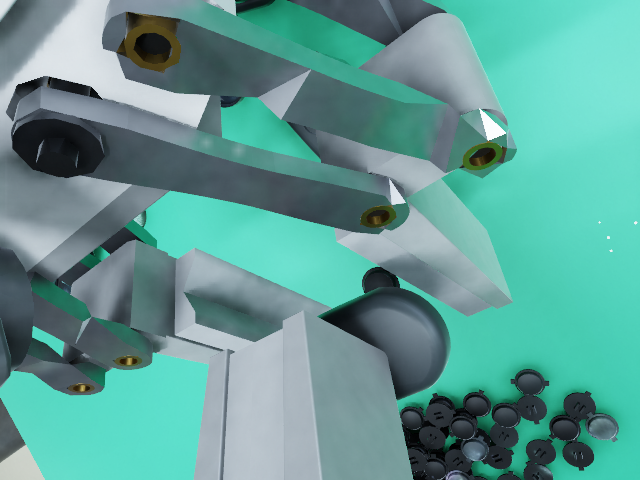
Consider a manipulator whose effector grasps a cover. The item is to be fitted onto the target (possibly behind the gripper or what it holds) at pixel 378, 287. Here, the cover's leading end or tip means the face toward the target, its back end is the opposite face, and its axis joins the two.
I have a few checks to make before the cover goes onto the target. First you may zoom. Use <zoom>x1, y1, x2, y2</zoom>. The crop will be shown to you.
<zoom>170, 130, 520, 480</zoom>
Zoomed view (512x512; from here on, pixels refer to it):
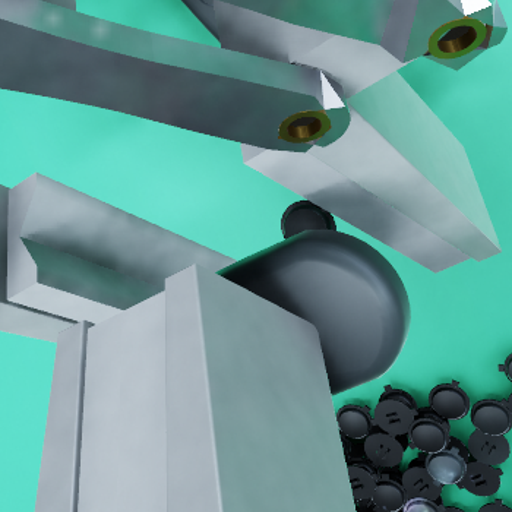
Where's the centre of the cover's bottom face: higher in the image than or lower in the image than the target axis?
higher
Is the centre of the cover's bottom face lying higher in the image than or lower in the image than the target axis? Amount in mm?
higher, 5.4 mm
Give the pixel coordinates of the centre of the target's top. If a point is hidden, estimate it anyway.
(304, 231)
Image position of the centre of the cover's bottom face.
(257, 335)
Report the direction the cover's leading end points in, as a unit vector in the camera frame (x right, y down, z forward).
[0.42, -0.27, 0.87]
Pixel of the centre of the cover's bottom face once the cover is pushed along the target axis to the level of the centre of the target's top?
(348, 211)
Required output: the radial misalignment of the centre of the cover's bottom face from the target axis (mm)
10.2 mm
